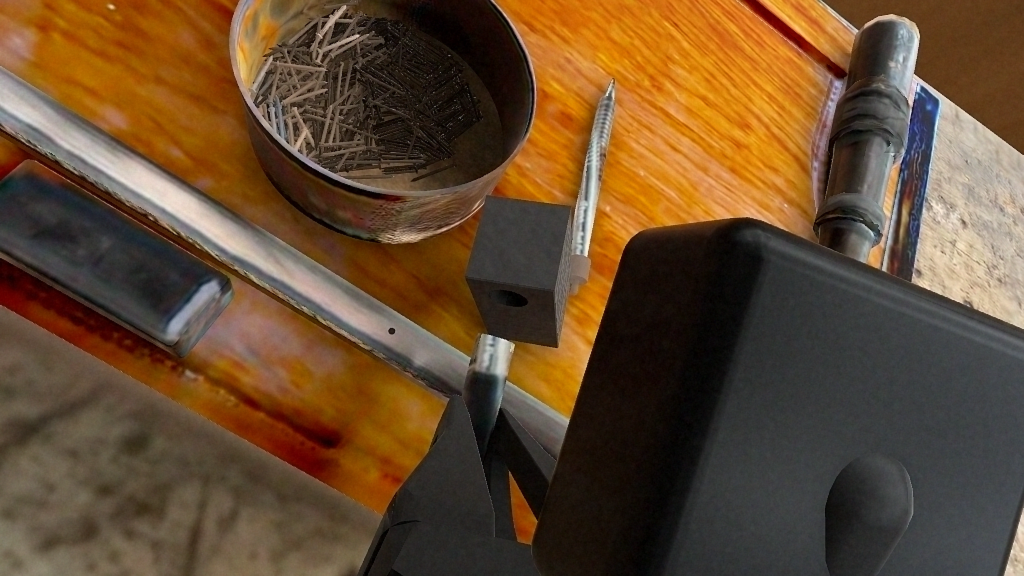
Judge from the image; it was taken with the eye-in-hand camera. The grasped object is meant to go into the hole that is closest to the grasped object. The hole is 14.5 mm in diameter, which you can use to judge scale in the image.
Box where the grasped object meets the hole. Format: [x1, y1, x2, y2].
[360, 250, 590, 480]
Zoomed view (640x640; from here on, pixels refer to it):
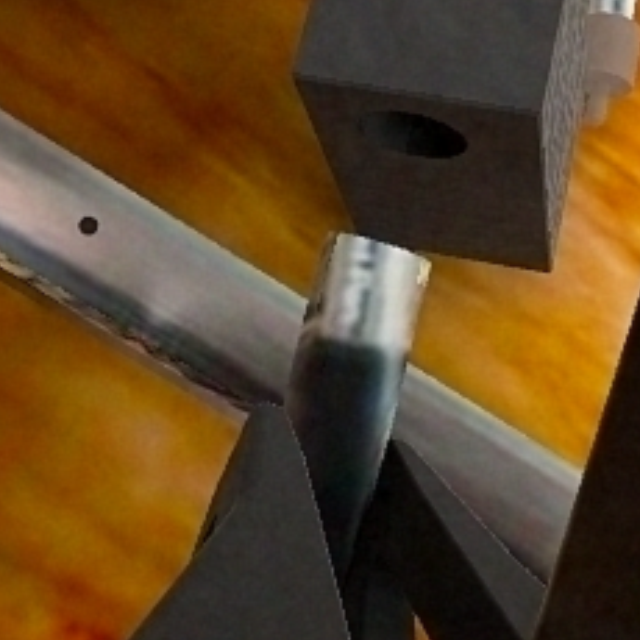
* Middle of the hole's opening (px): [411, 134]
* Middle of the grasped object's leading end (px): [379, 246]
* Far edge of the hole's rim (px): [406, 154]
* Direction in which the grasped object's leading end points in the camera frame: [0.25, -0.95, 0.20]
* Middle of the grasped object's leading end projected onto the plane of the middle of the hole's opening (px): [404, 140]
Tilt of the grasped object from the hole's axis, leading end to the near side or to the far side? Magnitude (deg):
Near side, 10°
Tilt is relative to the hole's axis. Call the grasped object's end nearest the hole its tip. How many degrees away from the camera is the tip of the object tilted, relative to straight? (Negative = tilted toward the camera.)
-10°
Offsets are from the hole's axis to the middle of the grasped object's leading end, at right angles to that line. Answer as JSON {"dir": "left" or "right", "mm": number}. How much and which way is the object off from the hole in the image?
{"dir": "left", "mm": 0.8}
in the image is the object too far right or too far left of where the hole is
too far left
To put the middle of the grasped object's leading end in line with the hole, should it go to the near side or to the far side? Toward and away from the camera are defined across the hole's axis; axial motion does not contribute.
Near side
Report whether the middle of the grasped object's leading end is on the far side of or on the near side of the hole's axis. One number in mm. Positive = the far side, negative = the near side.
2.3
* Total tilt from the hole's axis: 11°
